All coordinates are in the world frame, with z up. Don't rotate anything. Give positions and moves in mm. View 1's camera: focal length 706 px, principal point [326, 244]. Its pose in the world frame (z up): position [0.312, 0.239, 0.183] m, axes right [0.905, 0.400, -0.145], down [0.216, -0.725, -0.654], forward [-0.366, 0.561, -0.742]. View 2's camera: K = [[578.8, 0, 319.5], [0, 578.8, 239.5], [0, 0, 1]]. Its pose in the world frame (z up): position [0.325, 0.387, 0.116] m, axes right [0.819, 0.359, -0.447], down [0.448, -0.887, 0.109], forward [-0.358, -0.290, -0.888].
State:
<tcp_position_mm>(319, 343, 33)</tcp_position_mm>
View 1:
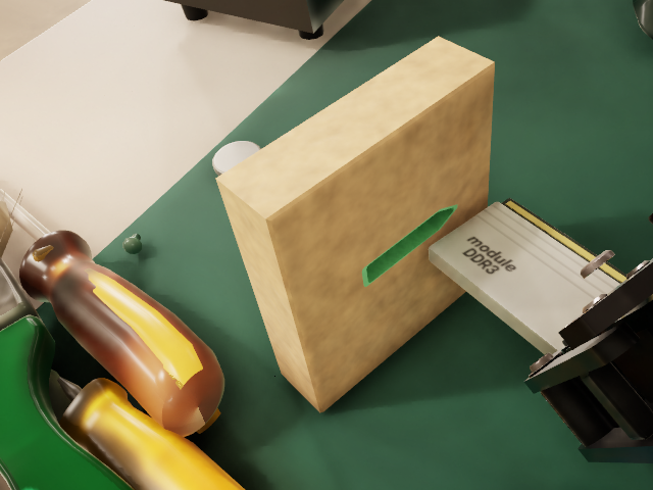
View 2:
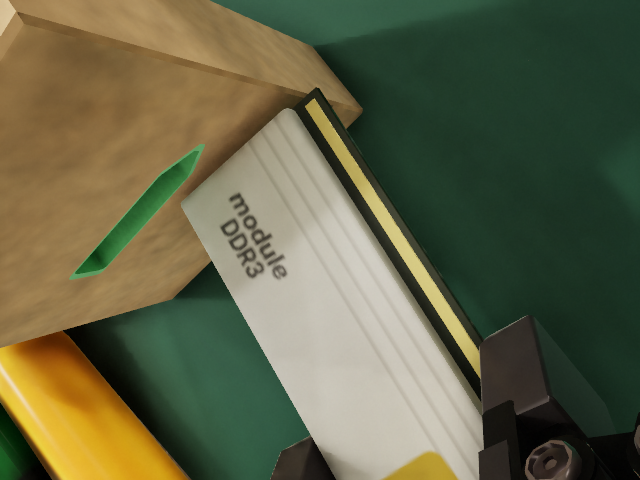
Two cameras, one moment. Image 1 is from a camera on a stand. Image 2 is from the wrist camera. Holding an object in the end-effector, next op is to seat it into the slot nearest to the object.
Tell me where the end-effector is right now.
(319, 343, 33)
